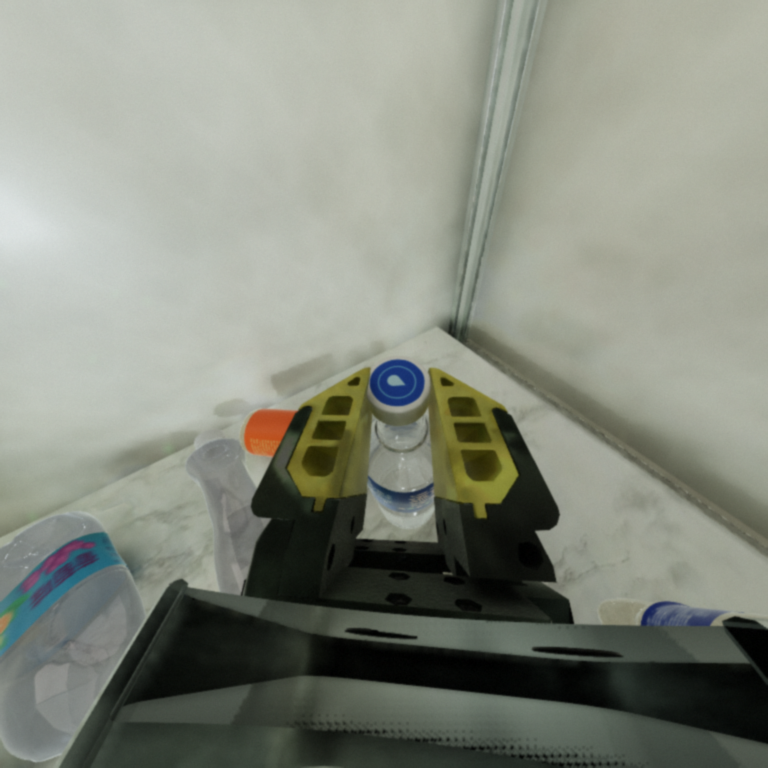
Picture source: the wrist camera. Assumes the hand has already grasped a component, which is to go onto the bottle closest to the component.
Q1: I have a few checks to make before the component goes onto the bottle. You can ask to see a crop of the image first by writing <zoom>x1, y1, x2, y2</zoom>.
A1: <zoom>350, 360, 460, 470</zoom>
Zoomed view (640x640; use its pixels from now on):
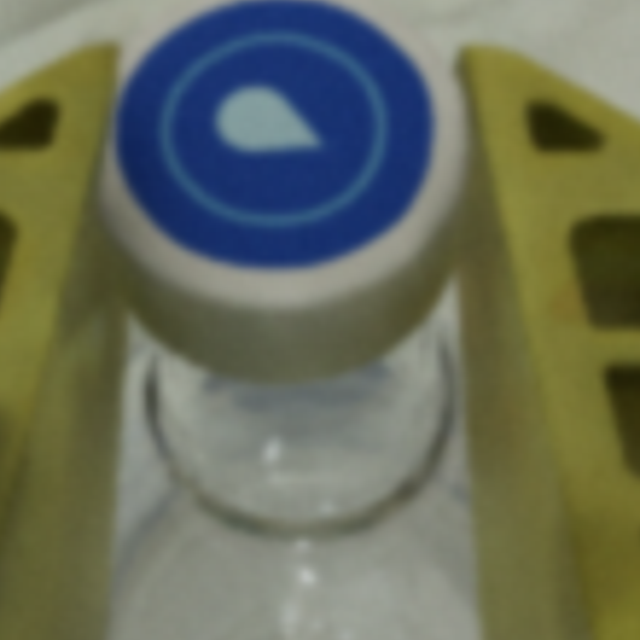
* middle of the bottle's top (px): (292, 305)
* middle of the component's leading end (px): (280, 216)
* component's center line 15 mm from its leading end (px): (273, 126)
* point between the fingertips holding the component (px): (277, 74)
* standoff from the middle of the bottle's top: 1.01 cm
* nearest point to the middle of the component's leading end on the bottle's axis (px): (287, 241)
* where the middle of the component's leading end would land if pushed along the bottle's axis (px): (285, 281)
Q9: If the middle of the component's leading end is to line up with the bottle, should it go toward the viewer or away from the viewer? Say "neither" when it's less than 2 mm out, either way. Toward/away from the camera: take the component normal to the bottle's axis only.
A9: toward
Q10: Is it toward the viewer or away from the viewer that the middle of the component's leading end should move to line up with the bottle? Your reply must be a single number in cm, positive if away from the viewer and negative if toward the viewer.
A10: -0.27
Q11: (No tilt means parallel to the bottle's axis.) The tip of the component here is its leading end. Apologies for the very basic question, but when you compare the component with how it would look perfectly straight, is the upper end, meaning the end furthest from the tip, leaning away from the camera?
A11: No
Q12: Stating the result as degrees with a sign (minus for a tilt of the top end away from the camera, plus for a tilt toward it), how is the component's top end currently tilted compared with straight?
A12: +10°
